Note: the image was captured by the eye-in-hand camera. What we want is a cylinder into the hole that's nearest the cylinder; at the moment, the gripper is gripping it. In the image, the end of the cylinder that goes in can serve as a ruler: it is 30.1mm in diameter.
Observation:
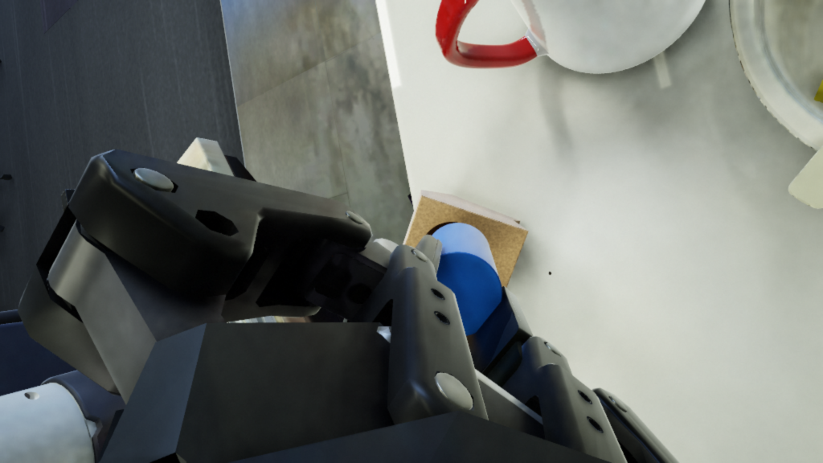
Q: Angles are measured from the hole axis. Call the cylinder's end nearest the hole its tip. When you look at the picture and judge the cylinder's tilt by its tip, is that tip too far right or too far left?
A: The tip is too far right.
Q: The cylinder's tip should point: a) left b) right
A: a
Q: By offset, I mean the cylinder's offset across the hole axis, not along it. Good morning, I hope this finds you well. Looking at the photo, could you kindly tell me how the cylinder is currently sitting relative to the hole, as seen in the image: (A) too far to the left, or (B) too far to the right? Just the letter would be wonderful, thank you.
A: B
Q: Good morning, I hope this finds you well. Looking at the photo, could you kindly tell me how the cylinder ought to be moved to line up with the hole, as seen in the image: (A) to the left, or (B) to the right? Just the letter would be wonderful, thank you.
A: A
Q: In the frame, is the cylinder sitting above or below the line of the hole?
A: Above
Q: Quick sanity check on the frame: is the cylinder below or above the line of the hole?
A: Above
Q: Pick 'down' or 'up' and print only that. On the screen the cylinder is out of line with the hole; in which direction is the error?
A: up
